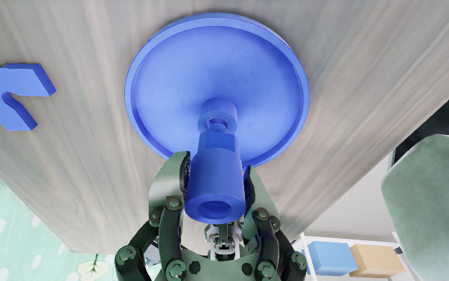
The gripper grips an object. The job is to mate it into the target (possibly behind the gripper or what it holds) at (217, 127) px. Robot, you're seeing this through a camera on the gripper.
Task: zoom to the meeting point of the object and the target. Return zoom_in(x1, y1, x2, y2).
zoom_in(160, 90, 260, 190)
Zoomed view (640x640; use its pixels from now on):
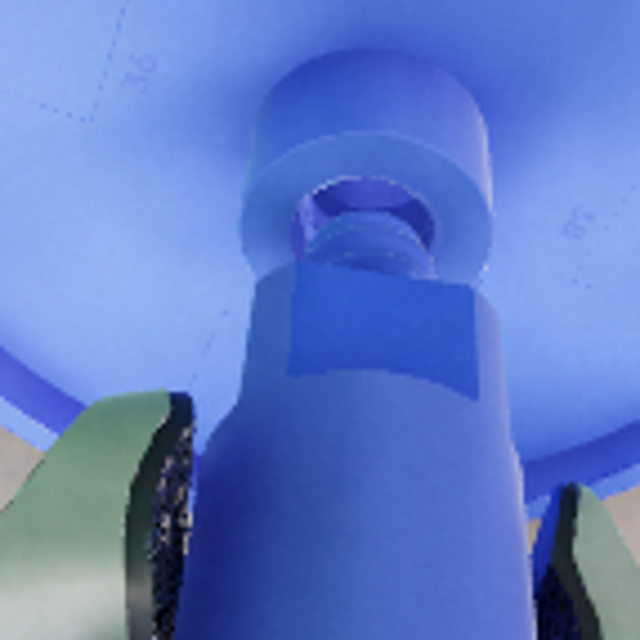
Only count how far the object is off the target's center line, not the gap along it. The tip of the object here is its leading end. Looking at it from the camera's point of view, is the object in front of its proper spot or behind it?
front
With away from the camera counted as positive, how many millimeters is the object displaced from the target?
-5 mm
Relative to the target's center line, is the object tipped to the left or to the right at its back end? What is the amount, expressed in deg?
0.3° right
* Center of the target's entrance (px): (365, 240)
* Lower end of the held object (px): (367, 248)
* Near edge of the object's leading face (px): (369, 204)
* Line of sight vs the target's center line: 39.3°
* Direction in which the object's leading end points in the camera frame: [-0.01, -0.68, 0.74]
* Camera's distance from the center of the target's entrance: 21.5 cm
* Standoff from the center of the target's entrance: 9 mm
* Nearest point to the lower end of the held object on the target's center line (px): (364, 274)
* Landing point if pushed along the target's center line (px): (368, 214)
